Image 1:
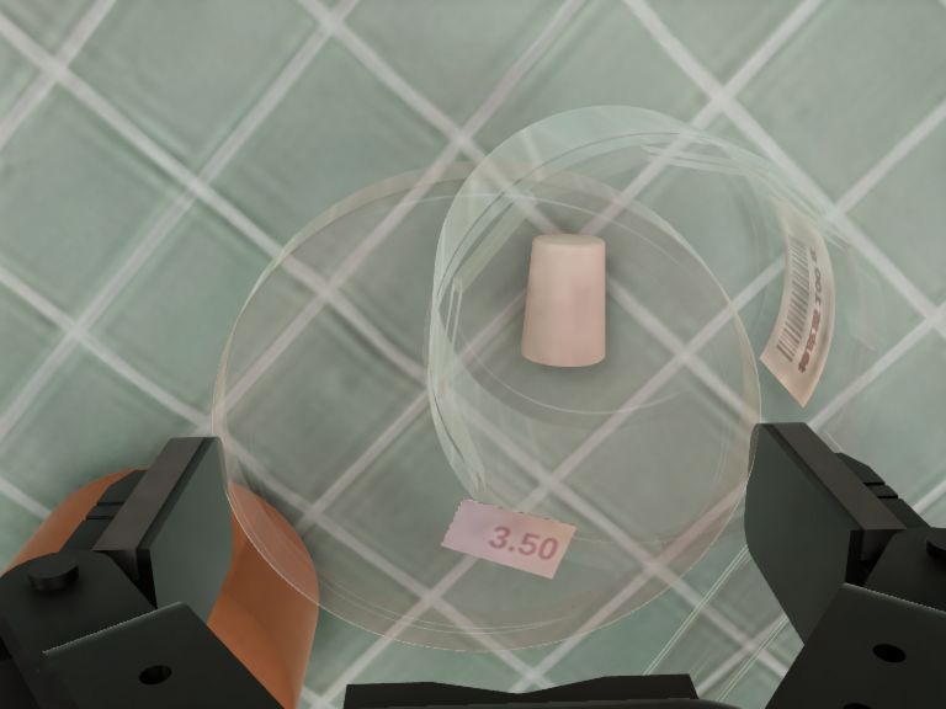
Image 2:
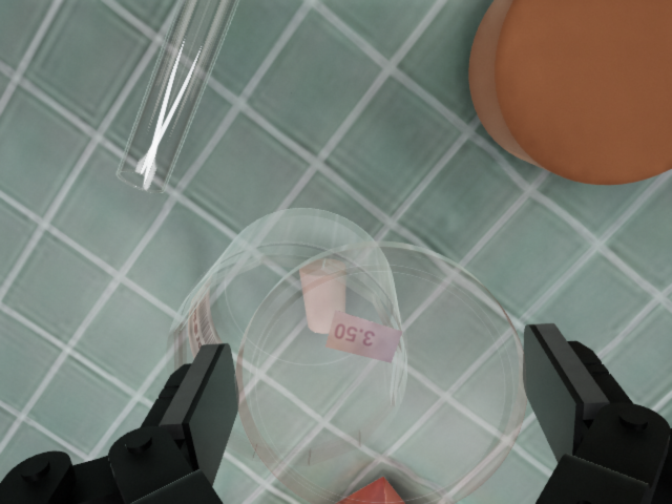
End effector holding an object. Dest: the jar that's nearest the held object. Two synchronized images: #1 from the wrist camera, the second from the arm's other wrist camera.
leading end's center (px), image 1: (485, 414)
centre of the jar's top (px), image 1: (657, 375)
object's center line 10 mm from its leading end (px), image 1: (488, 447)
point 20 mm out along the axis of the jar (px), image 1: (685, 424)
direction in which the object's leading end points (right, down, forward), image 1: [-0.03, -0.45, 0.89]
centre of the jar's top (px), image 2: (285, 369)
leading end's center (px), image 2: (378, 376)
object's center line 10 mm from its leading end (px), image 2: (378, 391)
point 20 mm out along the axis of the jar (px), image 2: (276, 405)
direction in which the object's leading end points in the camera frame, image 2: [0.06, -0.19, 0.98]
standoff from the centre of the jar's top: 10.5 mm
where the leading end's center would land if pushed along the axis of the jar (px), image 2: (377, 359)
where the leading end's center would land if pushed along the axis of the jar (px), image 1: (483, 389)
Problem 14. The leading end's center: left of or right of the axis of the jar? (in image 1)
left
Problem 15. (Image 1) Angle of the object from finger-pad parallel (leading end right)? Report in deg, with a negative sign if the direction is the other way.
0.0
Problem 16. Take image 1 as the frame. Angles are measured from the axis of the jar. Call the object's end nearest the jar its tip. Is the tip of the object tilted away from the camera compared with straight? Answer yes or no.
no
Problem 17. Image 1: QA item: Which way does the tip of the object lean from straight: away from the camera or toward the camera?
The tip leans 6.0° toward the camera.
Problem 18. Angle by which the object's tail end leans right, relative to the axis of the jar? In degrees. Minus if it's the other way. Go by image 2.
-1.4
